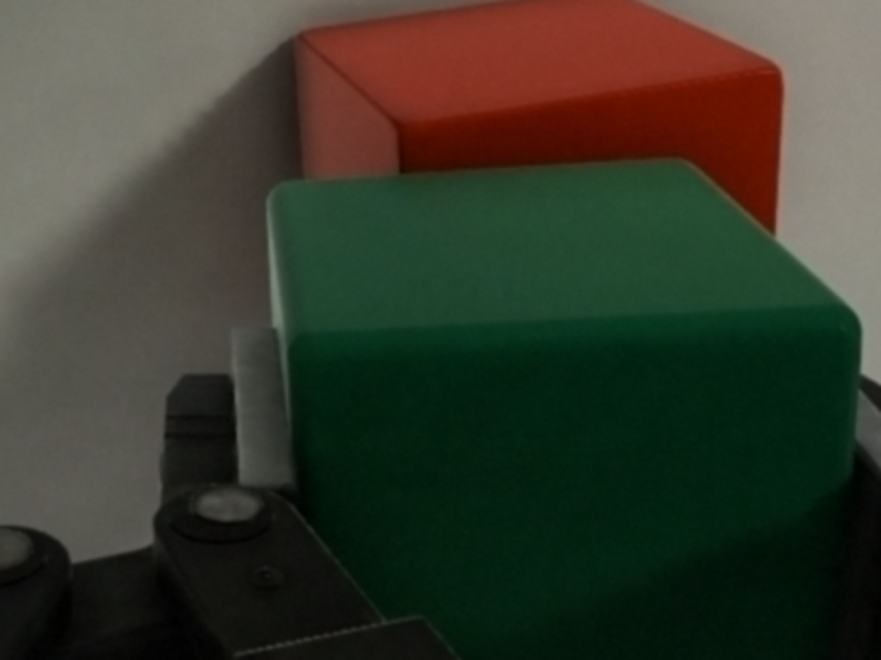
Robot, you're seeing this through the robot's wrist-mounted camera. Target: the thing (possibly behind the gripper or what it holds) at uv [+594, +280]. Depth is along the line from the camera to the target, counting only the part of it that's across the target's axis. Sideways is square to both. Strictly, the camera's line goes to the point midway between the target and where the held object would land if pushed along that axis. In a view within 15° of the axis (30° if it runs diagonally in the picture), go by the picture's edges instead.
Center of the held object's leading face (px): (477, 364)
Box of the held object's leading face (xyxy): [265, 153, 691, 555]
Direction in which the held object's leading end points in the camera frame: [0.05, -0.31, 0.95]
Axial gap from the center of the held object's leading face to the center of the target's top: 6.0 mm
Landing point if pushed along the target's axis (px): (460, 343)
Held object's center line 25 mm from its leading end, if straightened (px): (562, 467)
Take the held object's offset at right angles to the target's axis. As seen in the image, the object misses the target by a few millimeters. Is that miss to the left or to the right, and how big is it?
To the left, 17.5 mm
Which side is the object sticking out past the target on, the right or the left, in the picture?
left
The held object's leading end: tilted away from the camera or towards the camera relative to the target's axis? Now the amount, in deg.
10 degrees away
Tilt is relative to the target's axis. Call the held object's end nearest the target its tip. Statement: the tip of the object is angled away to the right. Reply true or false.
true
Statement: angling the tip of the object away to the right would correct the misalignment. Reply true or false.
false
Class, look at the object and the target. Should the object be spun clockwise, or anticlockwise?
anticlockwise
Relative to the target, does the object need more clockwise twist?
No.
